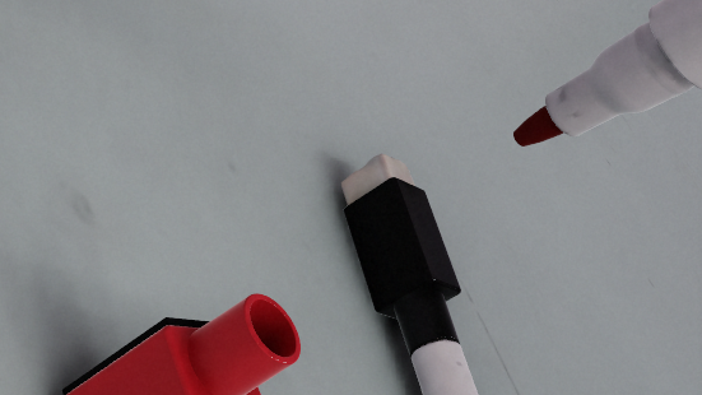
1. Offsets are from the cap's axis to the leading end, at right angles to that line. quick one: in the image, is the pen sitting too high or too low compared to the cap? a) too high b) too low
a
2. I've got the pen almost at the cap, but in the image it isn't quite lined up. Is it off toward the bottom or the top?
top
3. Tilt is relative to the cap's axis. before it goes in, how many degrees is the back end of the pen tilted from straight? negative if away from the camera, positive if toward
+8°
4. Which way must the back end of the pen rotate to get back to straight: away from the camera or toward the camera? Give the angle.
Away from the camera, 8°
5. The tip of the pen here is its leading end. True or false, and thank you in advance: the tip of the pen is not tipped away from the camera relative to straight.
False
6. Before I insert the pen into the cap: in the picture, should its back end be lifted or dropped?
Lifted
